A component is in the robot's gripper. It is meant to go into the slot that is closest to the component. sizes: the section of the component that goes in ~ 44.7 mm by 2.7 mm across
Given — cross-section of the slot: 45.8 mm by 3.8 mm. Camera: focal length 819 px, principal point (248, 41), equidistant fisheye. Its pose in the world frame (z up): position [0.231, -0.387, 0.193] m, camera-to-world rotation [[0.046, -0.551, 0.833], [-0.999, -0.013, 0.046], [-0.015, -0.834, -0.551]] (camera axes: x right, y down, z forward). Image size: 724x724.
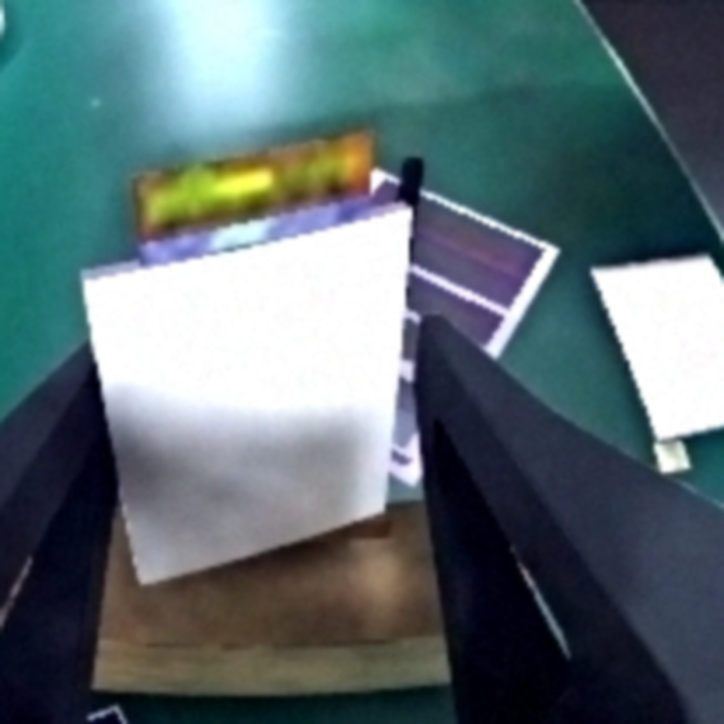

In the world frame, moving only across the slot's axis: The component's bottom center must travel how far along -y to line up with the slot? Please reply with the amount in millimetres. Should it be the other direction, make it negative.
0.8
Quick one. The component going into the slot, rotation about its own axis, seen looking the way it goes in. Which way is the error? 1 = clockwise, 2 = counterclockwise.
2
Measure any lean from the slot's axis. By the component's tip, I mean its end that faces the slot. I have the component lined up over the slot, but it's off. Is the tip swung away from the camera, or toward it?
Toward the camera.
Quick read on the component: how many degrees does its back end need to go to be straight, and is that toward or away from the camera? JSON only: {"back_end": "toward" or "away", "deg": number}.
{"back_end": "toward", "deg": 16}
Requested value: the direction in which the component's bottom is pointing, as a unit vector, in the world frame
[-0.27, -0.02, -0.96]
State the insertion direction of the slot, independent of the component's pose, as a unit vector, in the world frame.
[0.00, 0.00, -1.00]
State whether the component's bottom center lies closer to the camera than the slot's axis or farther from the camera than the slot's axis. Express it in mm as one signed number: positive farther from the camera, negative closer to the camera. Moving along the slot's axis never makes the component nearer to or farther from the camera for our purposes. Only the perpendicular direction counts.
-5.6
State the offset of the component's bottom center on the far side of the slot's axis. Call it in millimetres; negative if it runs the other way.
-5.6
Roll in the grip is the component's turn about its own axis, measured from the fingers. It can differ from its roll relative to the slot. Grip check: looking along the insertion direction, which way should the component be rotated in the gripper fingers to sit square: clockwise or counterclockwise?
Clockwise
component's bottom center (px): (264, 545)
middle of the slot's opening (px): (269, 534)
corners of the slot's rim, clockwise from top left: (145, 523), (393, 519), (395, 537), (143, 541)
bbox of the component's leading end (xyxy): [136, 502, 384, 585]
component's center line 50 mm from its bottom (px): (260, 324)
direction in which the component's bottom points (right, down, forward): [0.02, 0.95, 0.31]
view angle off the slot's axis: 22 degrees
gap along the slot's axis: 8.2 mm
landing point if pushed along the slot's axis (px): (264, 561)
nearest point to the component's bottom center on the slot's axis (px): (270, 517)
